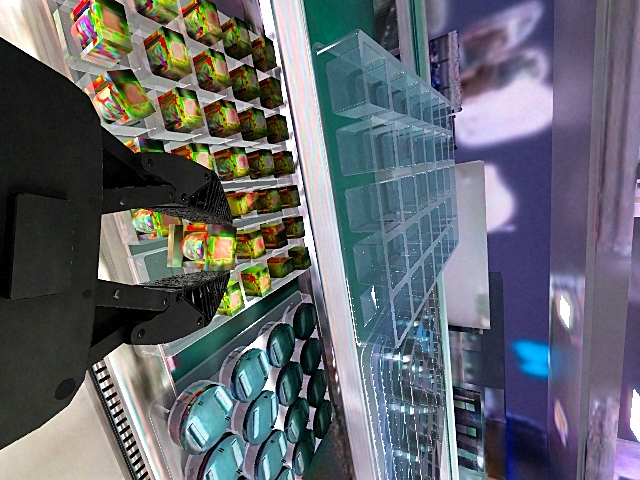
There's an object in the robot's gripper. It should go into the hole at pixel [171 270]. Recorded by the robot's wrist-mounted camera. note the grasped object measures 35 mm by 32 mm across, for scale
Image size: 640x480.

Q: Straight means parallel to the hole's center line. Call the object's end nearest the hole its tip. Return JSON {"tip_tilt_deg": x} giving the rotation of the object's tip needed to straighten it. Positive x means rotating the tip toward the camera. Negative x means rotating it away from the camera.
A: {"tip_tilt_deg": 7}
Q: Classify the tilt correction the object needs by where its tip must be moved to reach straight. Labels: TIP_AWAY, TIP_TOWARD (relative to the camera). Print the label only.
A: TIP_TOWARD
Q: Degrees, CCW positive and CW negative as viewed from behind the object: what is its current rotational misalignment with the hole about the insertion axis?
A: -16°
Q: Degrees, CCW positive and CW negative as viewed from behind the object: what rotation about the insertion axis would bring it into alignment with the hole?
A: 16°
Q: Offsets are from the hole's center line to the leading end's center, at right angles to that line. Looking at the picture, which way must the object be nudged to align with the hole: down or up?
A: Down
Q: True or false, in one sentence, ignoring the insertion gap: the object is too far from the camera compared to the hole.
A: False, it is not too far from the camera.
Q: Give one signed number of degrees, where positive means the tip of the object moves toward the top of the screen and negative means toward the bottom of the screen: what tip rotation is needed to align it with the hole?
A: -4
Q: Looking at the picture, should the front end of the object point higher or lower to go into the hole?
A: lower
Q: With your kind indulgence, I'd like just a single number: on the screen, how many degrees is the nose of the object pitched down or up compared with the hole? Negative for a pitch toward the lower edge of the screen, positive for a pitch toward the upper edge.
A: +4°
